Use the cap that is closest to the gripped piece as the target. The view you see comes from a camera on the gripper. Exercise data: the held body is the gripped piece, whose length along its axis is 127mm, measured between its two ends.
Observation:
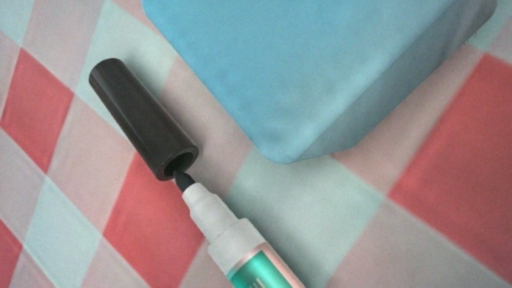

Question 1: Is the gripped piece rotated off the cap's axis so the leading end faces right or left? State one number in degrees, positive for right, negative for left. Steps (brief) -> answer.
Leading end at [175, 170]
30 mm back along its center line: [235, 244]
If it were straight, that would be at [234, 245]
The difference has a component of 1.2 px right
At about 3.52 px/mm, that's 1.2 / 3.52 = 0.3 mm
Its rear end leans asin(0.3 / 30) = 1° that way, so its leading end points left
Answer: -1
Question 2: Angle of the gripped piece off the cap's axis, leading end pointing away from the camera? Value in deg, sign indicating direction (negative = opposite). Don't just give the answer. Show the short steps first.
If it were straight, the gripped piece would be seen about 67° from end-on
It's seen about 66° from end-on
Its rear end leans 67 - 66 = 1° towards the camera, so its leading end points away from the camera
Answer: 1
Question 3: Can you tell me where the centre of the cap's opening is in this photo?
[178, 164]
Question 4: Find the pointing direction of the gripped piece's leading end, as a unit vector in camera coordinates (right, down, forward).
[-0.64, -0.69, 0.34]
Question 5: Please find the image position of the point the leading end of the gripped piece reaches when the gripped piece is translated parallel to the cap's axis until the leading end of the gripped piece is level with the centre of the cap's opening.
[173, 167]
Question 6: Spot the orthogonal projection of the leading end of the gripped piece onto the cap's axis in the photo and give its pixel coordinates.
[181, 167]
